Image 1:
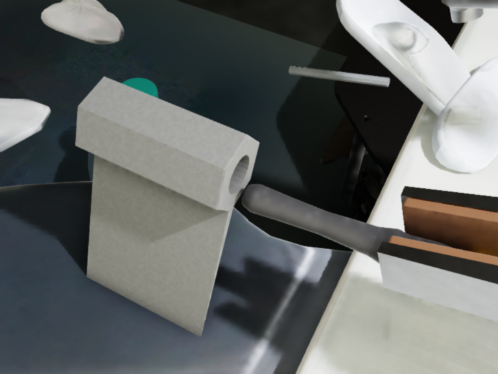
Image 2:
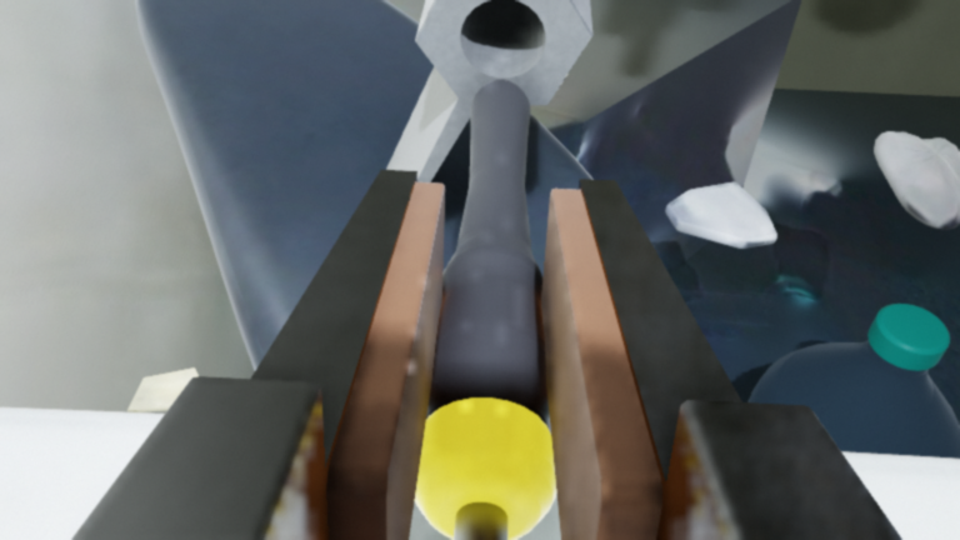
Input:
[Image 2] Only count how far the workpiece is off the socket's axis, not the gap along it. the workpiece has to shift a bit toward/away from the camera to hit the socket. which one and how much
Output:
toward, 8.8 mm
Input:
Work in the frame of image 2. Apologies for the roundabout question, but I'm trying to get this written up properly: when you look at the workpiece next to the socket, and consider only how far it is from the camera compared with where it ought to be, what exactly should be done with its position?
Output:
Move it closer to the camera
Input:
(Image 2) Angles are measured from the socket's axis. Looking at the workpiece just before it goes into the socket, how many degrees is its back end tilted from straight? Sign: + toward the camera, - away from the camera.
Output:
+4°
